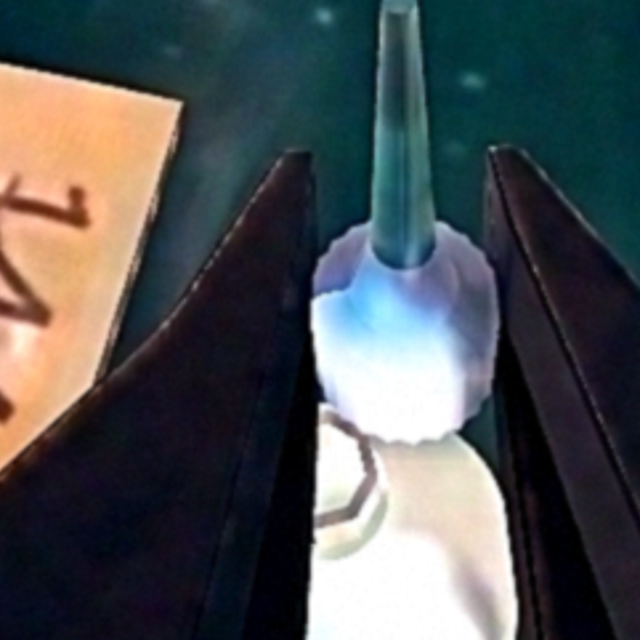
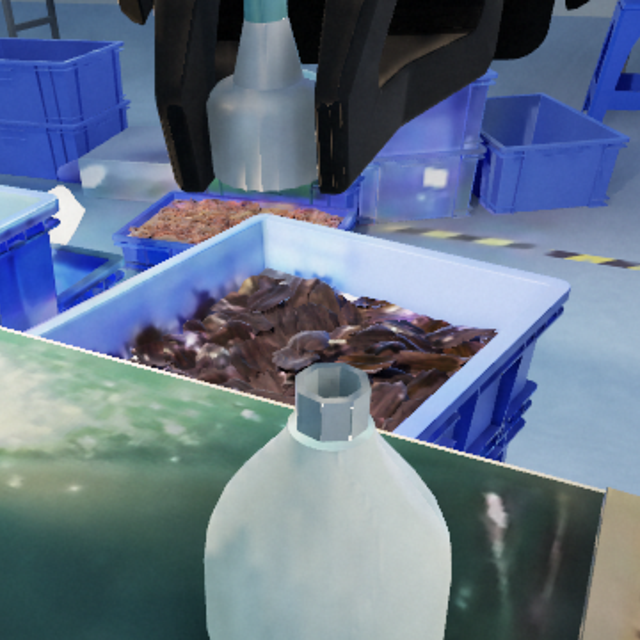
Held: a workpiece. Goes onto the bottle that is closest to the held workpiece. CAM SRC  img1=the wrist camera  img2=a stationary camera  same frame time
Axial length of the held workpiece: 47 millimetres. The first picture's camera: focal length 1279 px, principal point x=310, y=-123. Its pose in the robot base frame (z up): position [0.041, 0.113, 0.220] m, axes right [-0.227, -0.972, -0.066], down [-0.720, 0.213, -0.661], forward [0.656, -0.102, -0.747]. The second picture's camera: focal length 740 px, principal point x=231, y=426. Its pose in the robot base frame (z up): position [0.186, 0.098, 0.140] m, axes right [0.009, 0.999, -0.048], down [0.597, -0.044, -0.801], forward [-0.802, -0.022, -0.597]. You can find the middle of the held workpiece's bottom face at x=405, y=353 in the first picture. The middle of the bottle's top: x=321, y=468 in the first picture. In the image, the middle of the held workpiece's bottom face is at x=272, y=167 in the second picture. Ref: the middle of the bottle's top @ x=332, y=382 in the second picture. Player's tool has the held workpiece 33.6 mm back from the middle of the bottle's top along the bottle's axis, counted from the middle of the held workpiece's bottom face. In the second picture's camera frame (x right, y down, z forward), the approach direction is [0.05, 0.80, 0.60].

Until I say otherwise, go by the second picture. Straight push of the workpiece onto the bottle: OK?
No. Swing the workpiece's rear end 5.5° away from the camera, pivoting on its lower end. Shift the workpiece 0.93 cm right and 0.19 cm toward the camera. Then guide it straight on.
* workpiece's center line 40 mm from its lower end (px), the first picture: x=399, y=66
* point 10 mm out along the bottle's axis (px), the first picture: x=315, y=437
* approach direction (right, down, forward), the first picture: [0.07, 0.66, 0.75]
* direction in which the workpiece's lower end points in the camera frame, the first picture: [0.06, 0.73, 0.68]
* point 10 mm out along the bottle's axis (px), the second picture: x=334, y=327
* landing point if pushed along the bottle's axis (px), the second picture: x=275, y=375
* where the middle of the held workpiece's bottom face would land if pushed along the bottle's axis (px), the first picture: x=408, y=473
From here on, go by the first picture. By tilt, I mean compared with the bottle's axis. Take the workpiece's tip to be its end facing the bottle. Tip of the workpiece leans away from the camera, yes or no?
No
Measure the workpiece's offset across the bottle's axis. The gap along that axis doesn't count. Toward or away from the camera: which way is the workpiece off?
Toward the camera
